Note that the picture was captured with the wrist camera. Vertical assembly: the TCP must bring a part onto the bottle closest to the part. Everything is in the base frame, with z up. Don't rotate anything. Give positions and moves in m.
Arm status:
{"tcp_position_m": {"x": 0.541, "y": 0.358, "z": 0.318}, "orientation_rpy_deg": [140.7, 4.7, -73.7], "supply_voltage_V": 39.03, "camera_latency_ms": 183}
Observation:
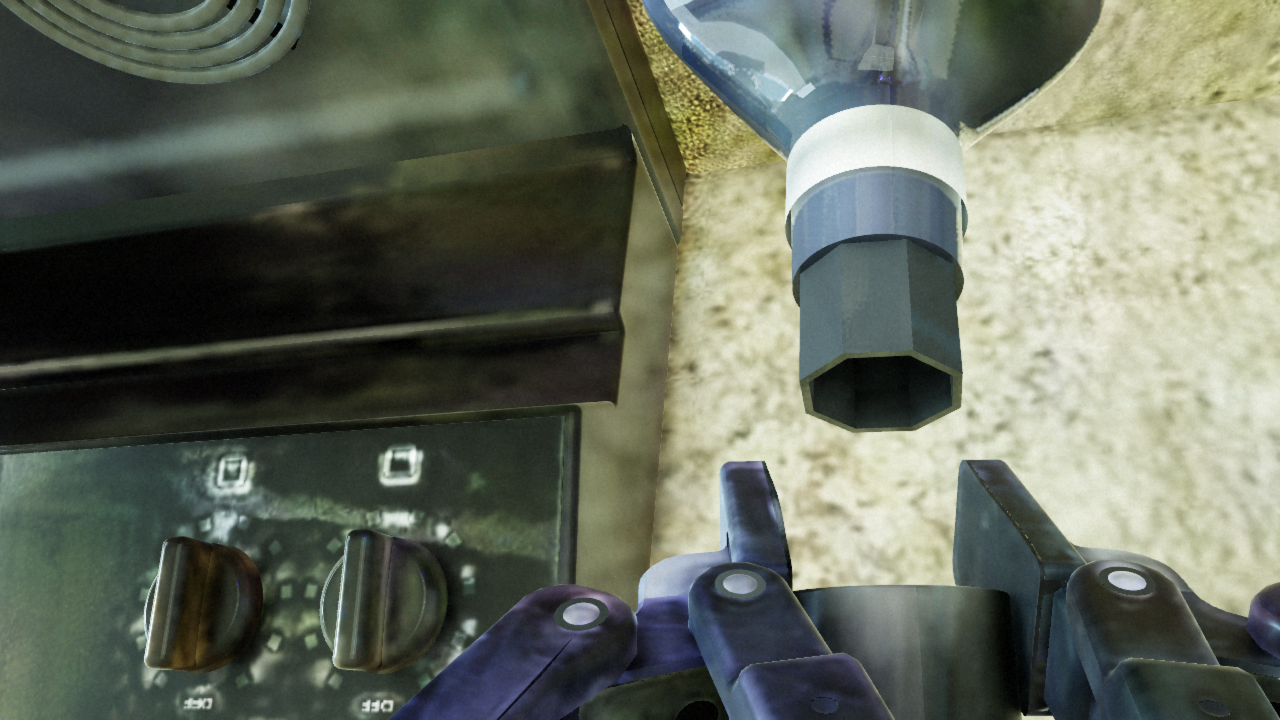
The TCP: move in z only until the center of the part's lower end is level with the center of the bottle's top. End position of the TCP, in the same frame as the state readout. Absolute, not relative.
{"x": 0.541, "y": 0.358, "z": 0.283}

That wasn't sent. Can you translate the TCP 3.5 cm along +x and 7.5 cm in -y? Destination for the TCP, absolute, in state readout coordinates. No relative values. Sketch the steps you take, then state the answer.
Now at {"x": 0.541, "y": 0.358, "z": 0.318}
Move by {"x": 0.035, "y": -0.075, "z": 0.000}
x: 0.541 + 0.035 = 0.576
y: 0.358 - 0.075 = 0.283
z: 0.318 + 0.000 = 0.318
Final answer: {"x": 0.576, "y": 0.283, "z": 0.318}
